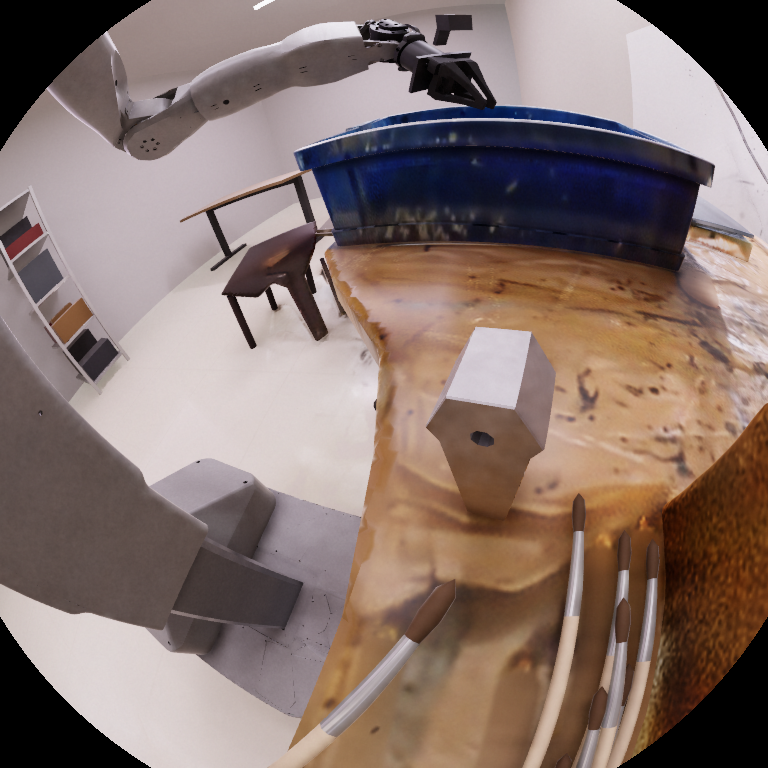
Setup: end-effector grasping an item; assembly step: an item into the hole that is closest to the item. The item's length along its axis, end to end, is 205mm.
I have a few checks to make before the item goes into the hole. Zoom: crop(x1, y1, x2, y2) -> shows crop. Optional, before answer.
crop(280, 300, 650, 670)
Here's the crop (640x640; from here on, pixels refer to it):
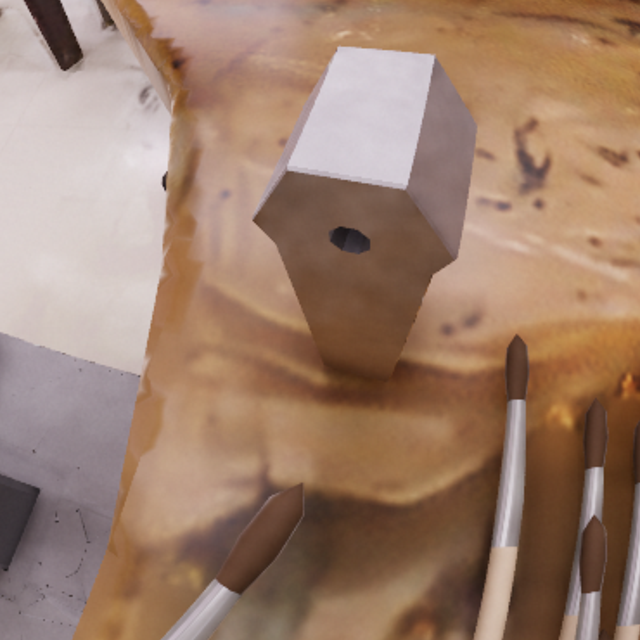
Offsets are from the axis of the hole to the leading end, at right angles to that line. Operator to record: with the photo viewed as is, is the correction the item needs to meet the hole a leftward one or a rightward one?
Leftward
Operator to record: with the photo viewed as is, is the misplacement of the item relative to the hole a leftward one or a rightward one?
Rightward
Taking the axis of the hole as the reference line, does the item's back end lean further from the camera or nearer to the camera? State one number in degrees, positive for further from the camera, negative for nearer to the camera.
6.0
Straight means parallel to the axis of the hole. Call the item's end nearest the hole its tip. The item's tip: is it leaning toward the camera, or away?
toward
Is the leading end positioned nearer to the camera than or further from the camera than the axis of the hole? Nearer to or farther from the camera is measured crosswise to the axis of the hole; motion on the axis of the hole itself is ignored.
Further
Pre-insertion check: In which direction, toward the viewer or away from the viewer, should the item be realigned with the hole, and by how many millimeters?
Toward the viewer, 8.5 mm
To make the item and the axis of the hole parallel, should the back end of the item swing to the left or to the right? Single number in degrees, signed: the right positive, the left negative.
9.1
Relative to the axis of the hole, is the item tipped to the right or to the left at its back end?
Left
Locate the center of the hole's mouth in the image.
(349, 240)
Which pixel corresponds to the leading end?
(303, 481)
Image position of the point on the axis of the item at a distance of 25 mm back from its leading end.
(200, 622)
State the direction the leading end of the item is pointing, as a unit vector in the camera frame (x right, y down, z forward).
[0.56, -0.72, 0.41]
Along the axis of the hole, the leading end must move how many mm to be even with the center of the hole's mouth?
34.6 mm
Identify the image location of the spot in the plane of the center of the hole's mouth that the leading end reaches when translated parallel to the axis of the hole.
(378, 278)
